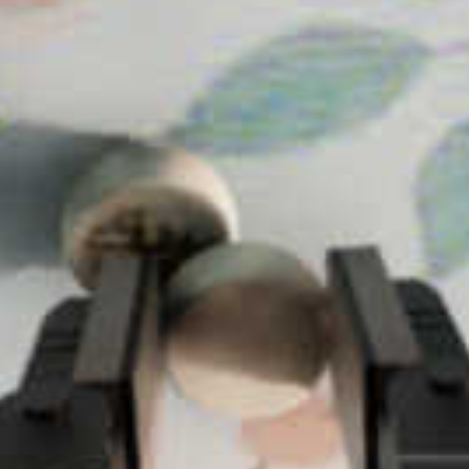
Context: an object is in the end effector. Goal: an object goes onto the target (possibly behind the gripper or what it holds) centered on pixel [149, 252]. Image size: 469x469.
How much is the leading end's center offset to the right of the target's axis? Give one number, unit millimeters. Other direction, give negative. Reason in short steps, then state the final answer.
Leading end at (243, 309), target at (149, 252)
Gap along the axis ≈ 2.1 mm
Pushed straight on, it lands at (243, 299)
Its miss has a component of 94.6 px to the right
Scale that way ≈ 7.02 px/mm
Offset = 94.6 / 7.02 = 13.5 mm
Final answer: +13.5

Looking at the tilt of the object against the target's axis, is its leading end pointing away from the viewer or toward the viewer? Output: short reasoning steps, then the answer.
Leading end at (243, 309)
10 mm back along its center line: (245, 351)
If it were straight, that would be at (246, 357)
The difference has a component of 5.7 px toward the viewer
At about 5.53 px/mm, that's 5.7 / 5.53 = 1.0 mm
Its rear end leans asin(1.0 / 10) = 6° that way, so its leading end points away from the viewer
Final answer: away

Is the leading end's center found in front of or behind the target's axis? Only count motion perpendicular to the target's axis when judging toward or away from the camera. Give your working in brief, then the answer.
Leading end at (243, 309), target at (149, 252)
Gap along the axis ≈ 2.1 mm
Pushed straight on, it lands at (243, 299)
Its miss has a component of 47.1 px away from the viewer
Scale that way ≈ 5.49 px/mm
Offset = 47.1 / 5.49 = 8.6 mm
Final answer: behind
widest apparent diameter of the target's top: 171 px
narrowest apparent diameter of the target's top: 134 px
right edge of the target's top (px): (234, 252)
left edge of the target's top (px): (62, 253)
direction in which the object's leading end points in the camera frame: [-0.07, -0.41, 0.91]
